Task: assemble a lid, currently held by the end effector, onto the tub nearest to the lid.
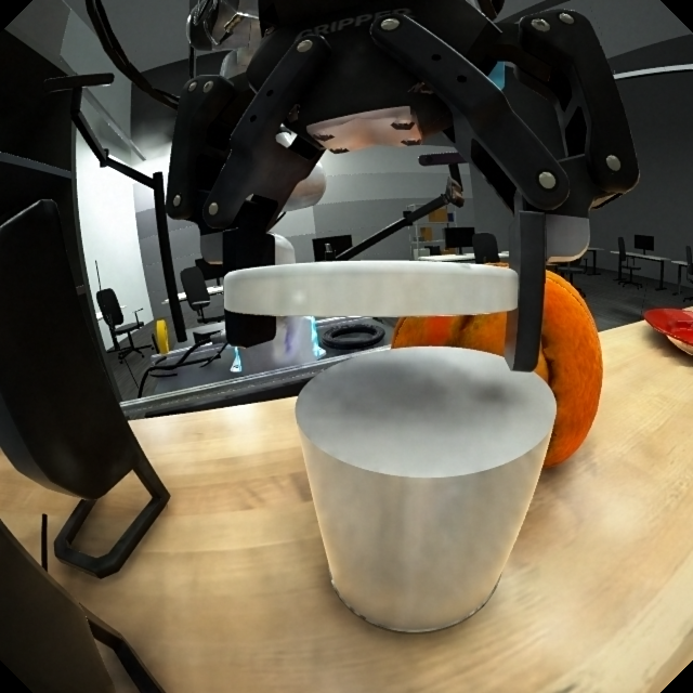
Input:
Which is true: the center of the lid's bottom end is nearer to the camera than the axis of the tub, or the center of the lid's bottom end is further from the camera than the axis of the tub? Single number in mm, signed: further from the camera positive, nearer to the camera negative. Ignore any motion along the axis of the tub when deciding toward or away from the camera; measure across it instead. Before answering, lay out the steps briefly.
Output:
Leading end at [370, 300], tub at [425, 388]
Gap along the axis ≈ 24.6 mm
Pushed straight on, it lands at [376, 380]
Its miss has a component of 10.6 px further from the camera
Scale that way ≈ 1.5 px/mm
Offset = 10.6 / 1.5 = 7.1 mm
=> 7.1

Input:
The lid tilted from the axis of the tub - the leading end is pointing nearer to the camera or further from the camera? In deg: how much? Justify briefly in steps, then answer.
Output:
If it were straight, the lid would be seen about 79° from end-on
It's seen about 86° from end-on
Its top leans 86 - 79 = 7° further from the camera, so its leading end points nearer to the camera
=> Nearer, 7°
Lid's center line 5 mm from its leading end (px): [370, 282]
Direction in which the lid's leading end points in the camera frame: [0.02, 0.98, 0.21]
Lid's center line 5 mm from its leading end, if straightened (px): [369, 282]
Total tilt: 8°
